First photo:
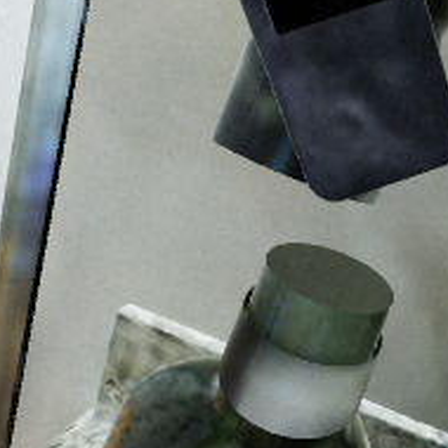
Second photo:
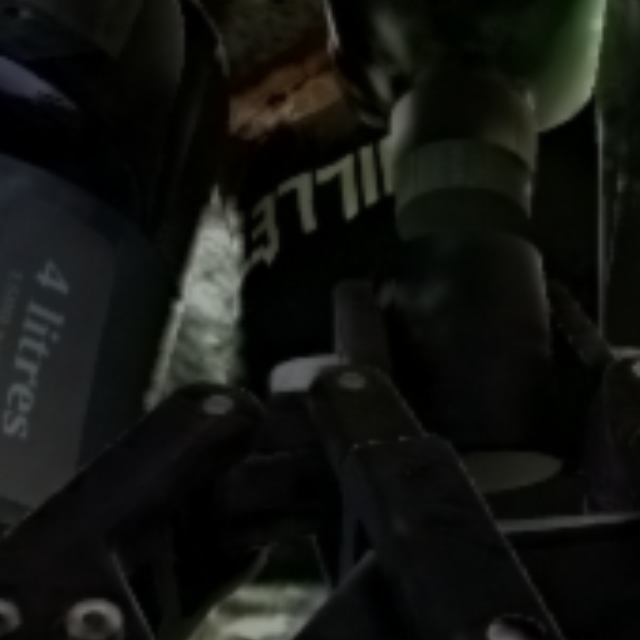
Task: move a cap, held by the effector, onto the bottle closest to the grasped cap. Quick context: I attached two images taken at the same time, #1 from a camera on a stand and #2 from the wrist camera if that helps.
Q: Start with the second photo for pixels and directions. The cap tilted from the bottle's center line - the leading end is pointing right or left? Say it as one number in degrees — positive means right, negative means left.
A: -7
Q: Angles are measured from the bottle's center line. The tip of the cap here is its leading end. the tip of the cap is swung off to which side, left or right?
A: left
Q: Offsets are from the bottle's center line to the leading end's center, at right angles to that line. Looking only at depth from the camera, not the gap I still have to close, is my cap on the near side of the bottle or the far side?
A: It's on the near side.
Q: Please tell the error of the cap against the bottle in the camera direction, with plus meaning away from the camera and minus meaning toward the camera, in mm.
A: -13.4 mm
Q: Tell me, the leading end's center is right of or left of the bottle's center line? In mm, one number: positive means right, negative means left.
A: -1.2
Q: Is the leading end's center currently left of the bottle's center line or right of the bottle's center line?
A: left
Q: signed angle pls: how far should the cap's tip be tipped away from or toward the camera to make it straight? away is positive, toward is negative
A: +4°
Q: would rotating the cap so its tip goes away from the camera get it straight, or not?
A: yes
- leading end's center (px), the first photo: (297, 171)
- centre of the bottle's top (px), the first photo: (332, 273)
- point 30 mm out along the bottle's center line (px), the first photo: (385, 135)
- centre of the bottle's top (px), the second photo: (462, 225)
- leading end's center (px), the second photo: (455, 271)
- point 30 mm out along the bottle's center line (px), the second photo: (459, 361)
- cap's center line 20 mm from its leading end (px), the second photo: (465, 376)
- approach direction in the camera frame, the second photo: [0.11, -0.86, 0.50]
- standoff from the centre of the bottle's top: 18.6 mm
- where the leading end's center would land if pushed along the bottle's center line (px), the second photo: (457, 187)
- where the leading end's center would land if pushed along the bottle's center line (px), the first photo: (267, 261)
